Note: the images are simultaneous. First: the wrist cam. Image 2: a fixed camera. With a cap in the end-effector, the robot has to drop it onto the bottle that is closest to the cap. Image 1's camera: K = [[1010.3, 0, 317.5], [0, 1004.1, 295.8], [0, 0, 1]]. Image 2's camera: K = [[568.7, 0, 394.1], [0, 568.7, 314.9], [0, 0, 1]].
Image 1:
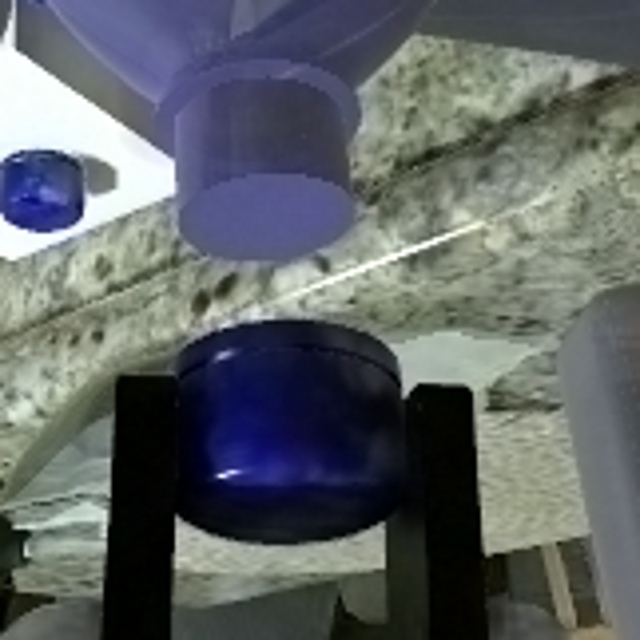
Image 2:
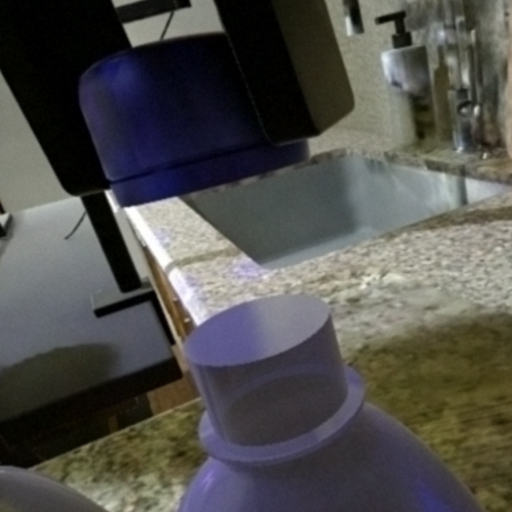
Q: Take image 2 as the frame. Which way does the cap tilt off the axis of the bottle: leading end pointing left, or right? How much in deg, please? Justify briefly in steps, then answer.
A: Leading end at (219, 181)
10 mm back along its center line: (197, 117)
If it were straight, that would be at (198, 116)
The difference has a component of 1.1 px left
At about 6.71 px/mm, that's 1.1 / 6.71 = 0.2 mm
Its back end leans asin(0.2 / 10) = 1° that way, so its leading end points right
Answer: right, 1°
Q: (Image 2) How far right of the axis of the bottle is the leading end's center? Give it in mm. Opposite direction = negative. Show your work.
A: Leading end at (219, 181), bottle at (256, 325)
Gap along the axis ≈ 25.1 mm
Pushed straight on, it lands at (262, 319)
Its miss has a component of 7.4 px right
Scale that way ≈ 5.78 px/mm
Offset = 7.4 / 5.78 = 1.3 mm
Answer: +1.3
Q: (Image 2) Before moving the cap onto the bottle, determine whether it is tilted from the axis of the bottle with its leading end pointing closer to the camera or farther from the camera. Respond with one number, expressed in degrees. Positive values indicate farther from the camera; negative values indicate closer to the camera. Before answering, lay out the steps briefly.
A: If it were straight, the cap would be seen about 80° from end-on
It's seen about 88° from end-on
Its back end leans 88 - 80 = 8° farther from the camera, so its leading end points closer to the camera
Answer: -8
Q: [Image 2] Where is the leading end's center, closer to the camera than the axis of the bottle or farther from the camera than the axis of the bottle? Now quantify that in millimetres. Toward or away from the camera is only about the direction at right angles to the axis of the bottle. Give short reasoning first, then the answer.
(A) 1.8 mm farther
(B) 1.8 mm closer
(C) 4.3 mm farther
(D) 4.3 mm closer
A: Image 2: leading end at (219, 181), bottle at (256, 325)
Image 1: leading end at (284, 376), bottle at (267, 221)
Let g be the gap along the axis, d the offset away from image 2's camera, and s the offset to the right in image 2
s ≈ 1.3 mm
In image 2 it looks 23.8 mm out along the axis: 0.92 g + 0.4 d = 23.8
In image 1 it looks 20.8 mm out along the axis: 0.87 g - 0.45 d - 0.19 s = 20.8
Solving: g = 25.1 mm, d = 1.8 mm
Answer: A
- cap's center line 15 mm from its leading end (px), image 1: (287, 482)
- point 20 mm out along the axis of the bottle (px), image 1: (279, 348)
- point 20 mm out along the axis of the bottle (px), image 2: (221, 216)
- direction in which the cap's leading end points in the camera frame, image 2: [0.23, 0.92, 0.32]
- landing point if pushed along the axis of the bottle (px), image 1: (269, 213)
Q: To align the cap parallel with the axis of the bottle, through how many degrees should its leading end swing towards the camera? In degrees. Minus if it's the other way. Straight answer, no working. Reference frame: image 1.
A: +7
